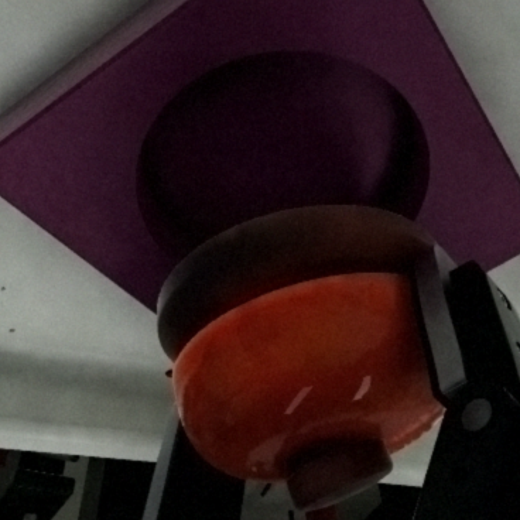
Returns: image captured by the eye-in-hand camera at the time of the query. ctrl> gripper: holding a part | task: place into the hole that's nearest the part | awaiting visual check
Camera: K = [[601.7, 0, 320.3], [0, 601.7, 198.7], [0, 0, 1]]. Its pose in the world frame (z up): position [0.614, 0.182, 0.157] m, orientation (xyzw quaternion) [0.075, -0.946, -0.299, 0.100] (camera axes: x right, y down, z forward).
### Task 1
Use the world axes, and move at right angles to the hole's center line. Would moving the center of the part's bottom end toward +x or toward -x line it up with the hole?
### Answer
+x
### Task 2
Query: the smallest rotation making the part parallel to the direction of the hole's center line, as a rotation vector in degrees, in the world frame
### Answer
[12, 5, 0]
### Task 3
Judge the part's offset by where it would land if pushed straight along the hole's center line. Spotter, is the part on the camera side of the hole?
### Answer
No
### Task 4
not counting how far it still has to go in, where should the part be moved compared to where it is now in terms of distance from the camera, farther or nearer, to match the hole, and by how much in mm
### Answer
nearer, 20 mm
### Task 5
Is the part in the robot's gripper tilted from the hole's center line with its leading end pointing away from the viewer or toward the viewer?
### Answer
Toward
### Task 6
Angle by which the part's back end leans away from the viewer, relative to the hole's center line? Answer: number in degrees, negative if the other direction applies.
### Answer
13
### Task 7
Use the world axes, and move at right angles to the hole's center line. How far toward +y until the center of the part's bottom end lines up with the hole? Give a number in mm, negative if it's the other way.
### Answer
-20
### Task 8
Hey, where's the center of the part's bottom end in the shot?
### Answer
(304, 299)
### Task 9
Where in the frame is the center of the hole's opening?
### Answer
(287, 190)
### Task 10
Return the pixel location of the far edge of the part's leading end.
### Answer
(315, 362)
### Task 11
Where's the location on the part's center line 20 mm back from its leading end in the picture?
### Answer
(320, 372)
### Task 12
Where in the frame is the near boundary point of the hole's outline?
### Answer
(263, 52)
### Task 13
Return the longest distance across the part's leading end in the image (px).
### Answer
290 px
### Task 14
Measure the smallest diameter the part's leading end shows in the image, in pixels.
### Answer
155 px
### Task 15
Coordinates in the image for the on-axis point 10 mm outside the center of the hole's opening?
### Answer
(291, 213)
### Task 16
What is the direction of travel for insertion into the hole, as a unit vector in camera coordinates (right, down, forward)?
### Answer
[-0.15, -0.58, 0.80]
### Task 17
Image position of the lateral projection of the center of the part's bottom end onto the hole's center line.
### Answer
(296, 237)
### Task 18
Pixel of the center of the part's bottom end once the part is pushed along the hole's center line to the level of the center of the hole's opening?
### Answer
(296, 249)
